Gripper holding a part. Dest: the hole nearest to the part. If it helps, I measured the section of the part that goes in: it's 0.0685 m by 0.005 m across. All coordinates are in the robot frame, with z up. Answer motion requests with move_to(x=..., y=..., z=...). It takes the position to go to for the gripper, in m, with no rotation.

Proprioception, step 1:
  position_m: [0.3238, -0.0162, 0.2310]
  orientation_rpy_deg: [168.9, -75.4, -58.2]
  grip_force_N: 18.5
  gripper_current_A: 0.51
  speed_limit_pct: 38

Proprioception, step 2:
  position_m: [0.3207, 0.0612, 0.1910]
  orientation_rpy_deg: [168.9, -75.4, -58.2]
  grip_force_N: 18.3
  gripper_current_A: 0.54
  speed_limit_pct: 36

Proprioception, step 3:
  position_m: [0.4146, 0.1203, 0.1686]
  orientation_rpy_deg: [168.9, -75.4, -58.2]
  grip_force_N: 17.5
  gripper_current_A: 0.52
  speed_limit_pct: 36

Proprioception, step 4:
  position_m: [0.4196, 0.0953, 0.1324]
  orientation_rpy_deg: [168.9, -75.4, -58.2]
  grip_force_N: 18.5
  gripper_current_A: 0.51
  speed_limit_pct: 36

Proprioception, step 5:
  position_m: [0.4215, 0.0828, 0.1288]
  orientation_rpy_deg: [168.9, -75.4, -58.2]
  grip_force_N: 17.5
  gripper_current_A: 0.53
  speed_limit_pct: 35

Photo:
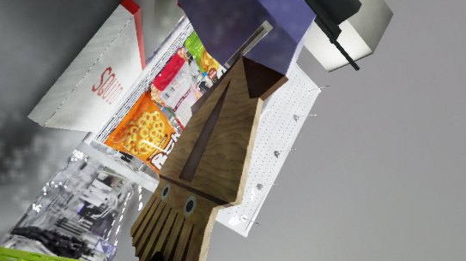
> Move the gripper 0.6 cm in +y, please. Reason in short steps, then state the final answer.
Now at [0.4215, 0.0828, 0.1288]
Move by [0.0000, 0.0060, 0.0000]
x: 0.4215 + 0.0000 = 0.4215
y: 0.0828 + 0.0060 = 0.0888
z: 0.1288 + 0.0000 = 0.1288
Final answer: move_to(x=0.4215, y=0.0888, z=0.1288)

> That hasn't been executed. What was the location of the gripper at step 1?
[0.3238, -0.0162, 0.2310]
